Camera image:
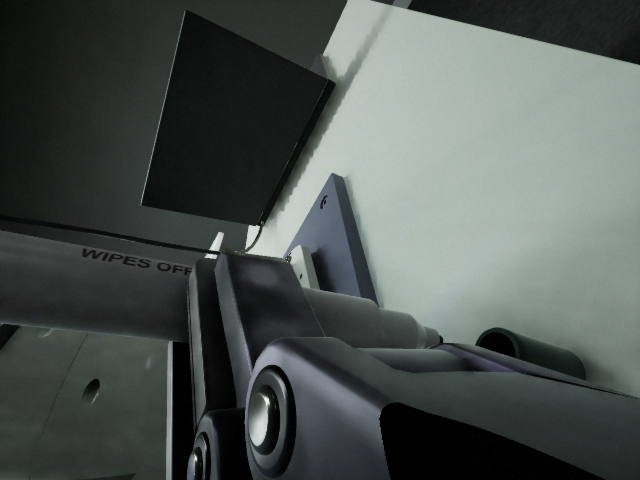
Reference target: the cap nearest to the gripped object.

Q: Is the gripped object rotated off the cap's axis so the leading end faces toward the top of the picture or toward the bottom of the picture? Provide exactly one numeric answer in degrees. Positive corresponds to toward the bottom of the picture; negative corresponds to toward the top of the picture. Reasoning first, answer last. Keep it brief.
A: Leading end at [441, 340]
50 mm back along its center line: [301, 319]
If it were straight, that would be at [301, 302]
The difference has a component of 16.4 px toward the bottom of the picture
At about 3.78 px/mm, that's 16.4 / 3.78 = 4.3 mm
Its rear end leans asin(4.3 / 50) = 5° that way, so its leading end points toward the top of the picture
=> -5
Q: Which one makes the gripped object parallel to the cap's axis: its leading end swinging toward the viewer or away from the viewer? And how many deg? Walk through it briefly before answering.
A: If it were straight, the gripped object would be seen about 47° from end-on
It's seen about 44° from end-on
Its rear end leans 47 - 44 = 3° toward the viewer, so its leading end points away from the viewer
=> 3° toward
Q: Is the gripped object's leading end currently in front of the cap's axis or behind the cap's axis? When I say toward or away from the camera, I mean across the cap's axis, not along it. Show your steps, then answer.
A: Leading end at [441, 340], cap at [495, 354]
Gap along the axis ≈ 16.6 mm
Pushed straight in, it lands at [478, 350]
Its miss has a component of 17.4 px away from the viewer
Scale that way ≈ 2.61 px/mm
Offset = 17.4 / 2.61 = 6.7 mm
=> behind
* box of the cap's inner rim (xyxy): [477, 332, 515, 376]
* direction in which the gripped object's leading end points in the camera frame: [0.89, 0.23, 0.40]
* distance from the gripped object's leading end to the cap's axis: 6.7 mm
